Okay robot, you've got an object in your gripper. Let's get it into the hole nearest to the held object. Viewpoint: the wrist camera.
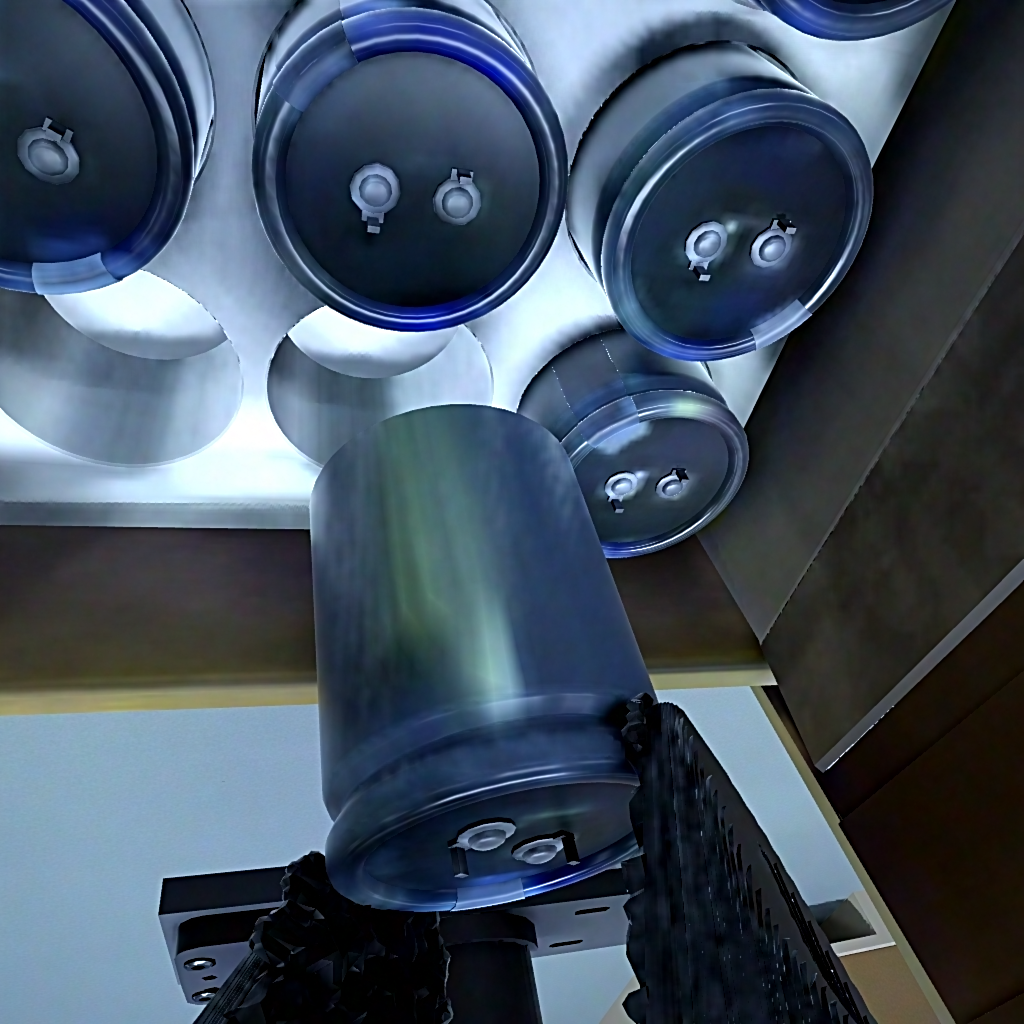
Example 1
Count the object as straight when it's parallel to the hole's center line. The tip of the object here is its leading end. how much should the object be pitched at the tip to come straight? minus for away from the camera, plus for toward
-3°

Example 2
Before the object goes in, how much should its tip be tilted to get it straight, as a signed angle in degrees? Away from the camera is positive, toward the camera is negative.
+3°

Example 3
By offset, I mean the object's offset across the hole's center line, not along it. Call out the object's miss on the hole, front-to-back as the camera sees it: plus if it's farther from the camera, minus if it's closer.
-4 mm

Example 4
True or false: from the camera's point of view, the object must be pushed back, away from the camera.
True

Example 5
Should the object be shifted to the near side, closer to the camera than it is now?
No

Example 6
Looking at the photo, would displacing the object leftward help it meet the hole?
Yes

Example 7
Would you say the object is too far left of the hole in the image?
No
